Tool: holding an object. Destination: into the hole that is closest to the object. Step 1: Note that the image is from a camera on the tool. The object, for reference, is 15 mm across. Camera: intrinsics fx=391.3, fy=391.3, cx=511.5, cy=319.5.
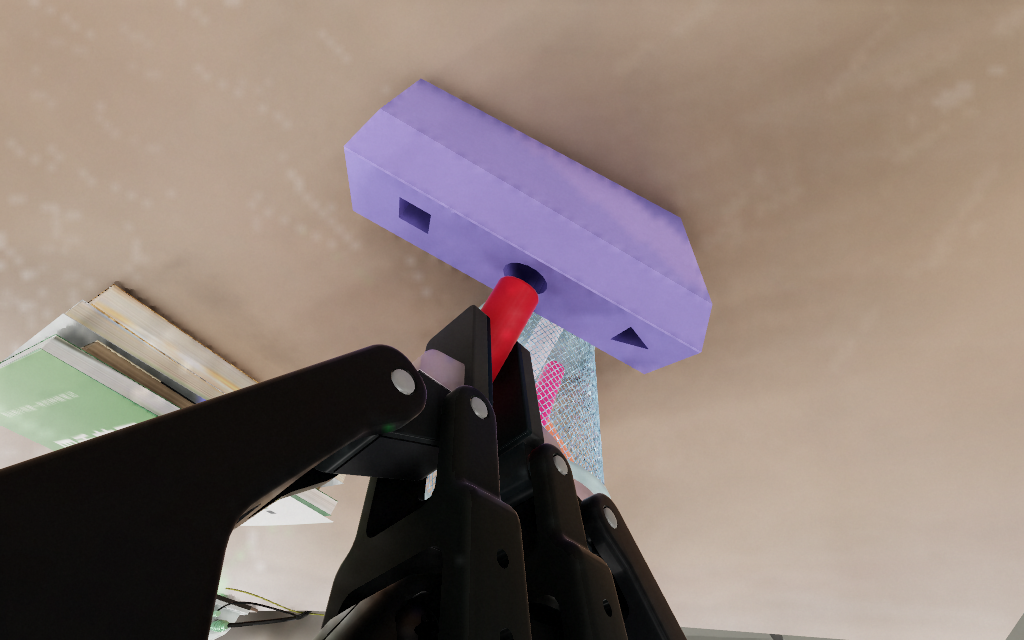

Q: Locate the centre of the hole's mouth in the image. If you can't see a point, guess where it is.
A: x=524, y=279
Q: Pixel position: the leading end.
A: x=520, y=288
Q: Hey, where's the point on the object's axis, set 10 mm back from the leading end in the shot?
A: x=506, y=312
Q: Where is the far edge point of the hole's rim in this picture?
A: x=519, y=289
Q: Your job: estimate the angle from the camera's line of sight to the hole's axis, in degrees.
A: 57.9
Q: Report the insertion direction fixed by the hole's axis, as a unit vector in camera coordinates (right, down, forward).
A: [0.41, -0.80, 0.44]
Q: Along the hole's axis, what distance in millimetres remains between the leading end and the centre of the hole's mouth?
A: 5.6 mm
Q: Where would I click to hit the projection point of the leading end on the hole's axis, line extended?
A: x=518, y=291
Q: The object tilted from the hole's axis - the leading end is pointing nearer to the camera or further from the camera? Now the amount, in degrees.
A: 5.5 degrees nearer
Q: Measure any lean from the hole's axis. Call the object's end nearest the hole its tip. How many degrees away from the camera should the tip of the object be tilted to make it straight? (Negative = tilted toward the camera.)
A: 5.5°
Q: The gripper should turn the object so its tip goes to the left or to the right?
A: So the tip goes to the left.
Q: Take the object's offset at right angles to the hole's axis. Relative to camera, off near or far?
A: Near
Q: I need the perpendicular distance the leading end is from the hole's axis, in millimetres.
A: 2.4
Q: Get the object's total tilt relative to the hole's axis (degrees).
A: 6.4
